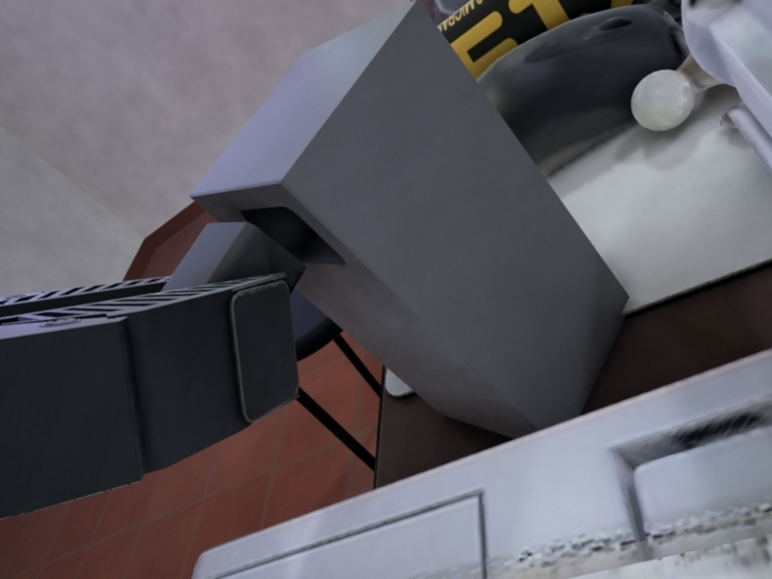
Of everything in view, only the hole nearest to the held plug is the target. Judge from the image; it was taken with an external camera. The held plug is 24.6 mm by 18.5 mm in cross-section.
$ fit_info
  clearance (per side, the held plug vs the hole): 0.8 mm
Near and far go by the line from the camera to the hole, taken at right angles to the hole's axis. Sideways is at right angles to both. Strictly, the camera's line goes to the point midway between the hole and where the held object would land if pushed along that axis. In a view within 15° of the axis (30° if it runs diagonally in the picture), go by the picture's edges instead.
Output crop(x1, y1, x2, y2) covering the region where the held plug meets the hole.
crop(130, 100, 410, 380)
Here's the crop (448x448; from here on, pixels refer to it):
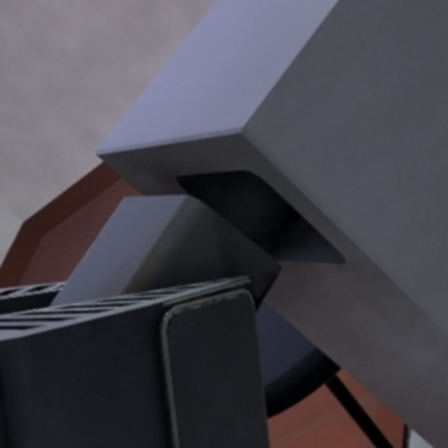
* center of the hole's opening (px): (258, 219)
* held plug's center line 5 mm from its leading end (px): (183, 261)
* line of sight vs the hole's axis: 72°
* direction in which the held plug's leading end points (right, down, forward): [0.46, -0.84, 0.29]
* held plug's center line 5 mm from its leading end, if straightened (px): (181, 259)
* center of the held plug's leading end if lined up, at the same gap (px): (237, 247)
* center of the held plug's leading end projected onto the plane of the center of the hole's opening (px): (222, 204)
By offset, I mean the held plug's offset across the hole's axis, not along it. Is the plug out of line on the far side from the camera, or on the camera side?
On the far side from the camera, 5 mm.
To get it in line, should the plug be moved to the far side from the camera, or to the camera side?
To the camera side, 5 mm.
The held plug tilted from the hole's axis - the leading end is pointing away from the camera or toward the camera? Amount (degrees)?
1° toward
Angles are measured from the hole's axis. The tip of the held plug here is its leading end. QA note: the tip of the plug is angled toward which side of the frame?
Left
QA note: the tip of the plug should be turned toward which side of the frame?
Right
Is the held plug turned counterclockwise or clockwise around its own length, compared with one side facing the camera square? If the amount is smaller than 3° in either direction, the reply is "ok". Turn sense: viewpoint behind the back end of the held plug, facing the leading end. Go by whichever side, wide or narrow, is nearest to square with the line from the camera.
clockwise
